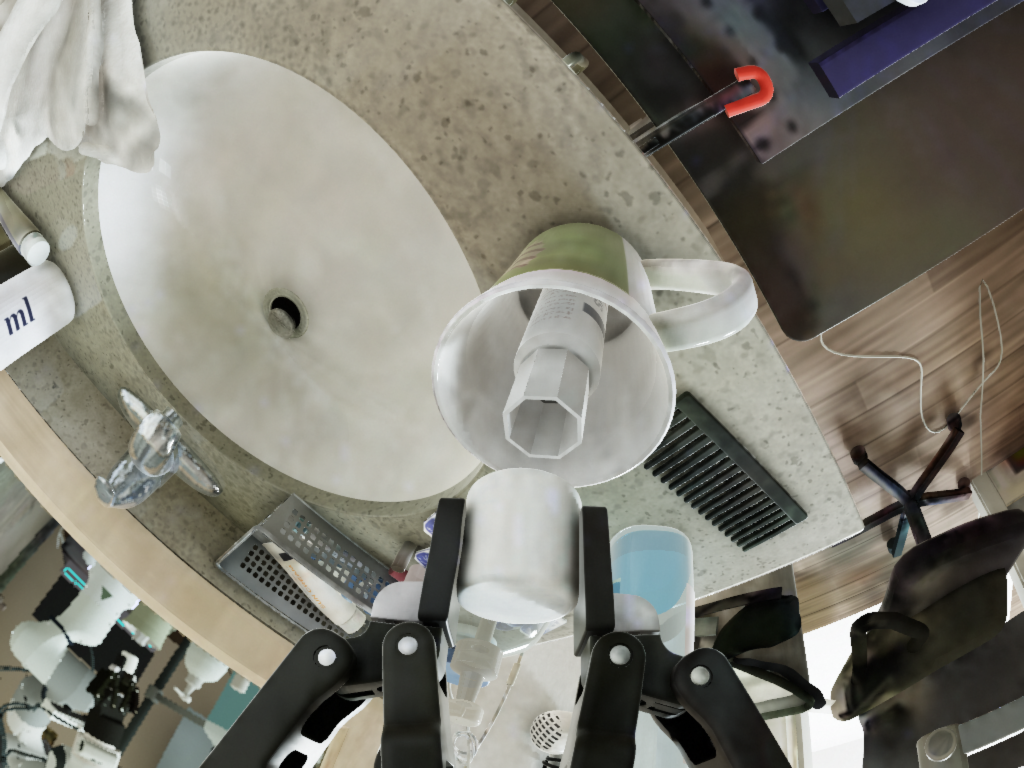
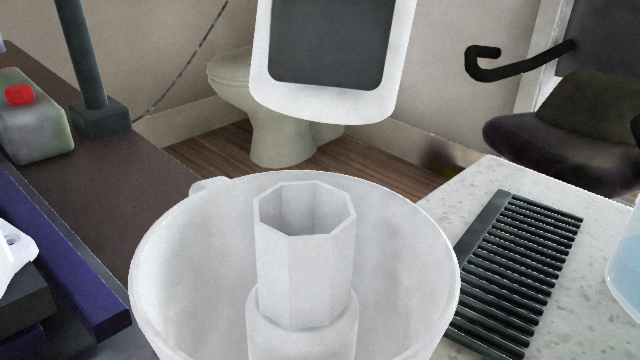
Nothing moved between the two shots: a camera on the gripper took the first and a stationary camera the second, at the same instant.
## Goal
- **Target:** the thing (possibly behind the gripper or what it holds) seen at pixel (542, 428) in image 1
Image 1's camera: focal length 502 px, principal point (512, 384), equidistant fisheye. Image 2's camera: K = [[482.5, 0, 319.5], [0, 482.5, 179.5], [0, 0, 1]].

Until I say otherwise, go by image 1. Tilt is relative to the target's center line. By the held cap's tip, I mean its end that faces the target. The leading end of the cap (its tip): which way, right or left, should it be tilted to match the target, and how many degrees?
Right, 8°
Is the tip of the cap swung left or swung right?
It's swung left.
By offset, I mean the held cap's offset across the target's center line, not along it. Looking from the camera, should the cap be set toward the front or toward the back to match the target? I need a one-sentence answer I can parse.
It should be set toward the front.
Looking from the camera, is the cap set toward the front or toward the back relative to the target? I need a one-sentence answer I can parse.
It is set toward the back.
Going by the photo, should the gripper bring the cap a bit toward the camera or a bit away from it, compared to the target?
A bit toward the camera, 4 mm.
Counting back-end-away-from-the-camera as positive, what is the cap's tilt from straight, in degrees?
6 degrees
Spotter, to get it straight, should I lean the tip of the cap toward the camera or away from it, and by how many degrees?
Away from the camera, 6°
